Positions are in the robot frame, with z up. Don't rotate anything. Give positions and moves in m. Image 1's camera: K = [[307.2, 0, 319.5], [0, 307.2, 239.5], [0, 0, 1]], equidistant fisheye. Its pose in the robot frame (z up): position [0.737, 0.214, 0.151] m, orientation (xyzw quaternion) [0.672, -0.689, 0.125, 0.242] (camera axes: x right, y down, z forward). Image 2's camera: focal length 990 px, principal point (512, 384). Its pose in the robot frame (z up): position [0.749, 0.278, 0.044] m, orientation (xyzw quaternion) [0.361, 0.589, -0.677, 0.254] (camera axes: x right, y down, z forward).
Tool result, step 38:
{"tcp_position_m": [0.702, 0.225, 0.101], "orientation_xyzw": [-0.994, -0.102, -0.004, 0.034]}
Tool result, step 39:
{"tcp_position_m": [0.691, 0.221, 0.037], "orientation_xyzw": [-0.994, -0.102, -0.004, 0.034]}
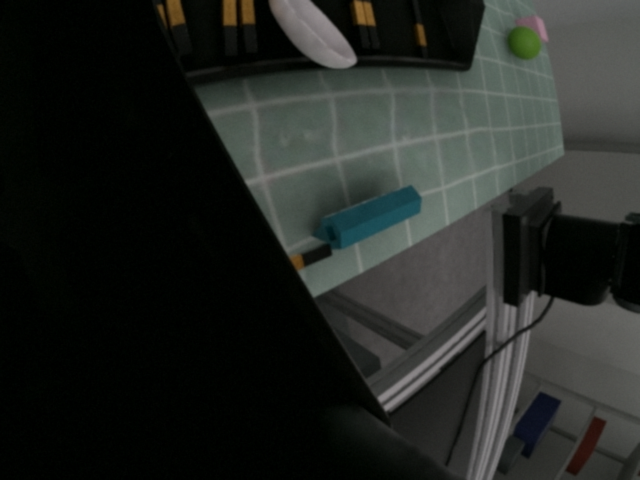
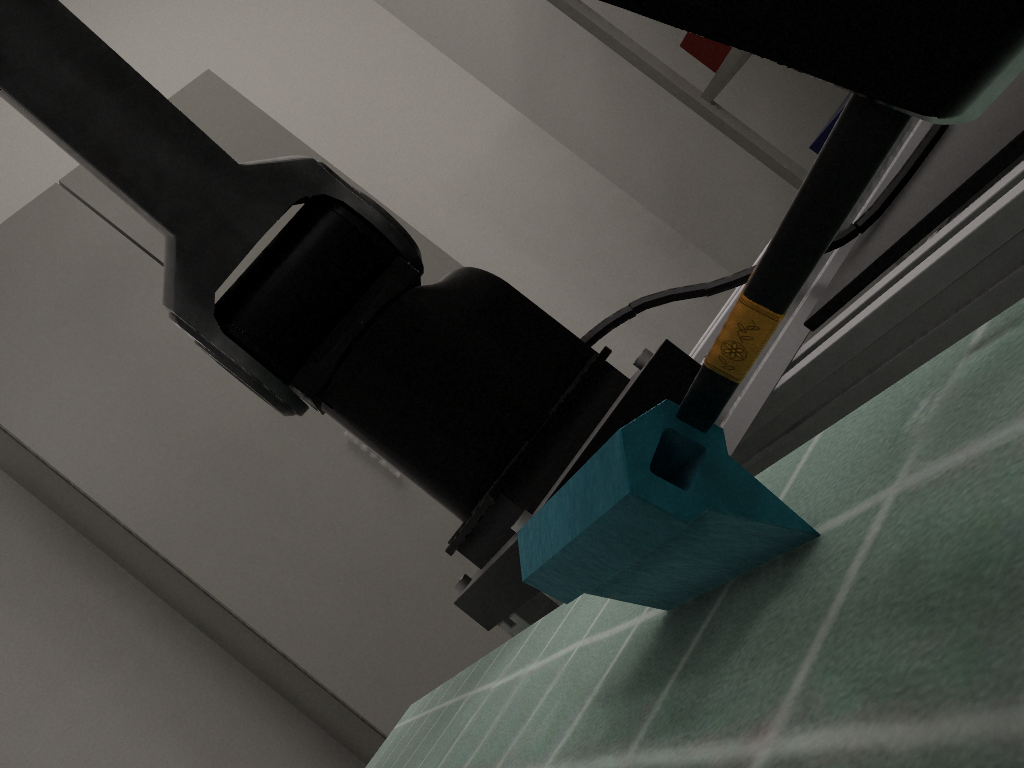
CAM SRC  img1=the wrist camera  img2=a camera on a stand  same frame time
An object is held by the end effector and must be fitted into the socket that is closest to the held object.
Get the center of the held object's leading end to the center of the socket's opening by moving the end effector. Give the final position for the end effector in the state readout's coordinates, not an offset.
[0.698, 0.219, 0.035]

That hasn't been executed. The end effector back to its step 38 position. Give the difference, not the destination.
[0.011, 0.004, 0.064]

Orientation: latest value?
[-0.994, -0.102, -0.004, 0.034]
